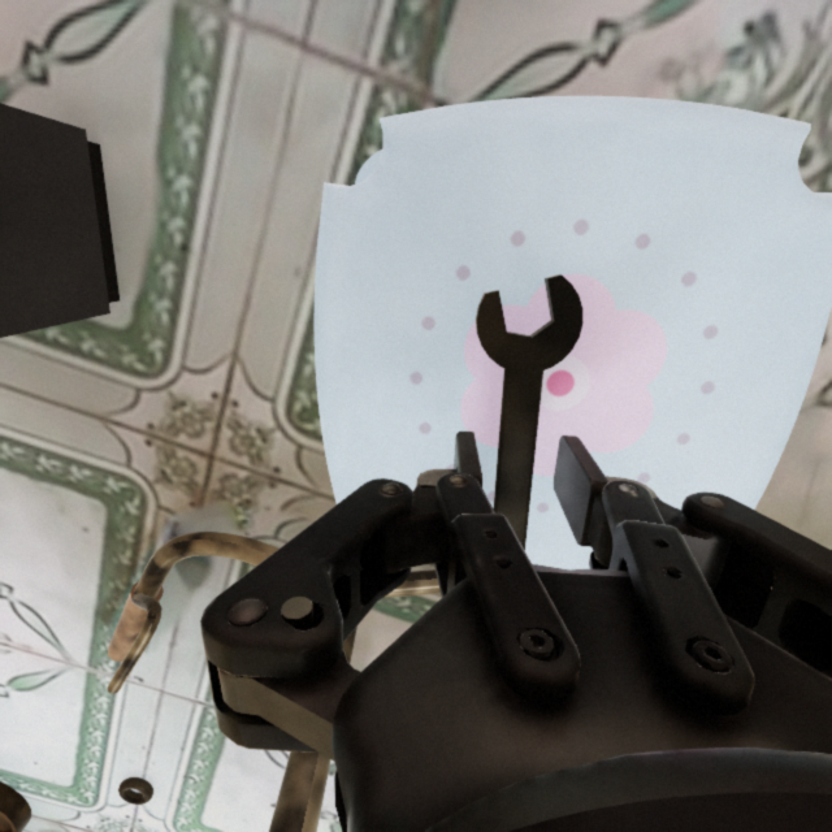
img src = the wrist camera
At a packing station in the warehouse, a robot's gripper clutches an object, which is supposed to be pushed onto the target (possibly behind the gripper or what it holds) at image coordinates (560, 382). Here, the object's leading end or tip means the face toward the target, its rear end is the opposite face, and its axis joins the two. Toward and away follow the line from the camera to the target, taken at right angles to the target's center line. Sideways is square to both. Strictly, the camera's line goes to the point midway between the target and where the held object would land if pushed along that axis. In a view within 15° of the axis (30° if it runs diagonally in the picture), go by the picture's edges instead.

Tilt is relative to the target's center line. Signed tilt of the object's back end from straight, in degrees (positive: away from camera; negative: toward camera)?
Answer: -3°

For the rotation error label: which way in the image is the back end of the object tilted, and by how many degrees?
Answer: Right, 2°

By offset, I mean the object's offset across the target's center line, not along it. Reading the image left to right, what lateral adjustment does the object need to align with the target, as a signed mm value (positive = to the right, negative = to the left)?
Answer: +31 mm

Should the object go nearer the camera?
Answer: Yes

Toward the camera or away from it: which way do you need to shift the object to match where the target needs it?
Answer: Toward

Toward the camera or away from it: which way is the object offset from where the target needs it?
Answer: Away
